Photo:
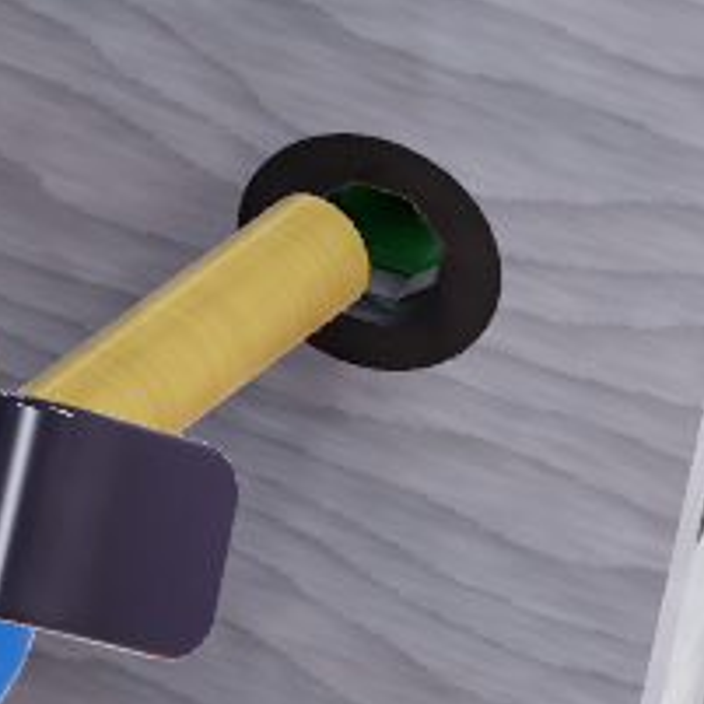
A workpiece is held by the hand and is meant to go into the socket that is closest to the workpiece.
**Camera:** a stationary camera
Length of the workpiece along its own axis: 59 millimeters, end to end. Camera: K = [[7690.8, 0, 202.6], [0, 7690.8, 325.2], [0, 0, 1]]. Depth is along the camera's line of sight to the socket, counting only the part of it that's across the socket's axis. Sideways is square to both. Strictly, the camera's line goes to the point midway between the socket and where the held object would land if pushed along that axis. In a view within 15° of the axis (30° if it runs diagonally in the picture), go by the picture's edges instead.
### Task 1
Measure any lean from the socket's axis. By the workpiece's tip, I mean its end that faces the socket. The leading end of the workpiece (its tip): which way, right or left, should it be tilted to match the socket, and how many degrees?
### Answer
Left, 14°
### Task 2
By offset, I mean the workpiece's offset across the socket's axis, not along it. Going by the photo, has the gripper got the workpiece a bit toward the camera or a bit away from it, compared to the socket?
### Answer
A bit toward the camera, 2.7 mm.
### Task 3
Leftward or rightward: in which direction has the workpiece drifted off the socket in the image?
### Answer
Leftward
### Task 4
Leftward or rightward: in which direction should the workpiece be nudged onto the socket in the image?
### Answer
Rightward
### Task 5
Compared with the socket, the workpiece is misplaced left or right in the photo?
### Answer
Left
